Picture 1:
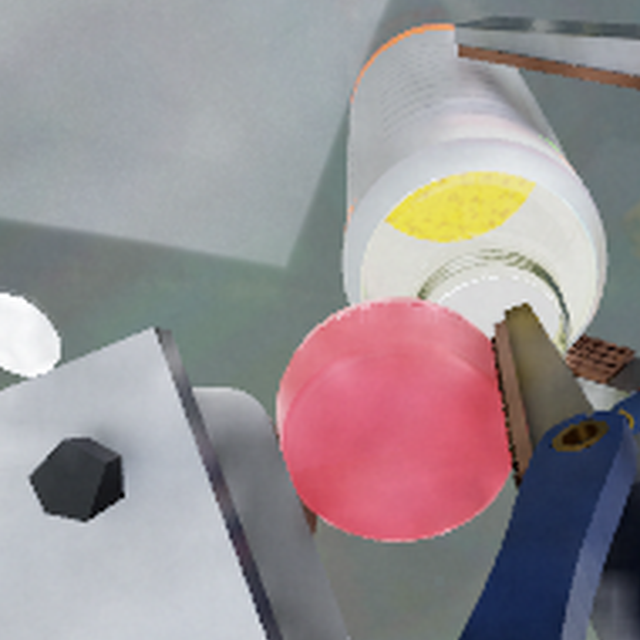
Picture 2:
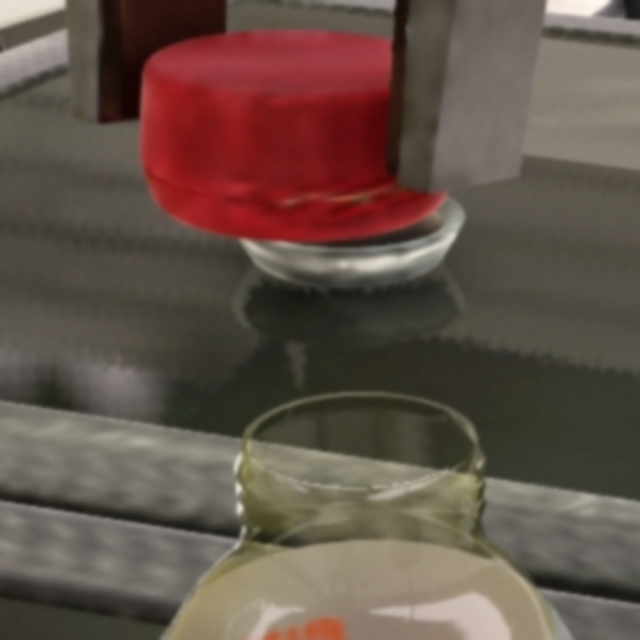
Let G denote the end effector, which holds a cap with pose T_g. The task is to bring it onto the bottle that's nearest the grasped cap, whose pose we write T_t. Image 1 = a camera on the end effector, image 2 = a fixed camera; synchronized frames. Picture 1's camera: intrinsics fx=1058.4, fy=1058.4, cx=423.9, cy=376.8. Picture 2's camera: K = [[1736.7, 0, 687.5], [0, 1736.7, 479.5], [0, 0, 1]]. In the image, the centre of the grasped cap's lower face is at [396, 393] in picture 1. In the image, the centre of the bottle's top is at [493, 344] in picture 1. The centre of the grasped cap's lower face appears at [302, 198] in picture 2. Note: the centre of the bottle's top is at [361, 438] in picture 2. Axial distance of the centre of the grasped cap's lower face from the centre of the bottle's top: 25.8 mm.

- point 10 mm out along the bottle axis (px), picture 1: [498, 368]
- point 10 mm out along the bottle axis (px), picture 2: [359, 366]
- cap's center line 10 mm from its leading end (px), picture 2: [299, 122]
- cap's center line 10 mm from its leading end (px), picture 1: [398, 424]
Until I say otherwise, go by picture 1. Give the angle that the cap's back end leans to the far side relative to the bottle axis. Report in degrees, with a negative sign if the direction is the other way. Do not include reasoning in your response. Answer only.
0
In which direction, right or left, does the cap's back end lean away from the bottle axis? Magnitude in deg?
0°
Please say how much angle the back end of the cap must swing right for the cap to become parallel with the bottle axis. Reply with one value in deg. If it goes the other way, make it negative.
0
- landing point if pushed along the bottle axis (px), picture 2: [310, 381]
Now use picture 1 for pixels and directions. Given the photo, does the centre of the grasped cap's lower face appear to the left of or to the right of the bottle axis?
left
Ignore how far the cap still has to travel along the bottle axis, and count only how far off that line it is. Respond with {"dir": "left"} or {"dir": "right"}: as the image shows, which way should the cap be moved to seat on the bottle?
{"dir": "right"}
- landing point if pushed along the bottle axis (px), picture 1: [392, 326]
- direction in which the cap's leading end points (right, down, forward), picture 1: [-0.05, -0.49, 0.87]
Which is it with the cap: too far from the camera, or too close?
Too close to the camera, 7.0 mm.
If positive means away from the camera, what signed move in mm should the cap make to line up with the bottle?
+7.0 mm
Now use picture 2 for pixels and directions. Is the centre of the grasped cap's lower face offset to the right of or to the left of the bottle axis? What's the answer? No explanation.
left
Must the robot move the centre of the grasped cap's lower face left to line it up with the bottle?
no
